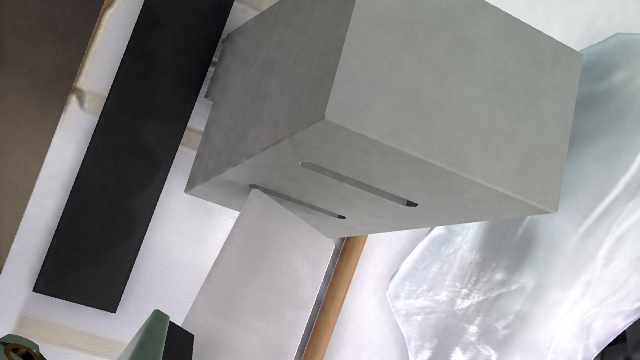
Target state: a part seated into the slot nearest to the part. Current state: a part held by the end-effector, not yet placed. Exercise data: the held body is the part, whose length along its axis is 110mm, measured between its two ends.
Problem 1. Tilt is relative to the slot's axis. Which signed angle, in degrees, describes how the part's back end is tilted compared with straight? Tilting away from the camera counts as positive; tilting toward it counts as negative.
-28°
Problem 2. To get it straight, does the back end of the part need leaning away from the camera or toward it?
Away from the camera
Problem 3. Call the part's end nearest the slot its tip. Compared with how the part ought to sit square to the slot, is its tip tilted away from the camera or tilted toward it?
Away from the camera
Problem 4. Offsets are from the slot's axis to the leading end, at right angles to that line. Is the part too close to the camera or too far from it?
Too far
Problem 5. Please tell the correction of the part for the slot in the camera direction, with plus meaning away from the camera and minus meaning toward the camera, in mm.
-3 mm
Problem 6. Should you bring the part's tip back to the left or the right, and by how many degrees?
The left, 7°
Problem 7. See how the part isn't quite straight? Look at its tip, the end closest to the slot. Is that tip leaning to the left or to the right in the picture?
Right
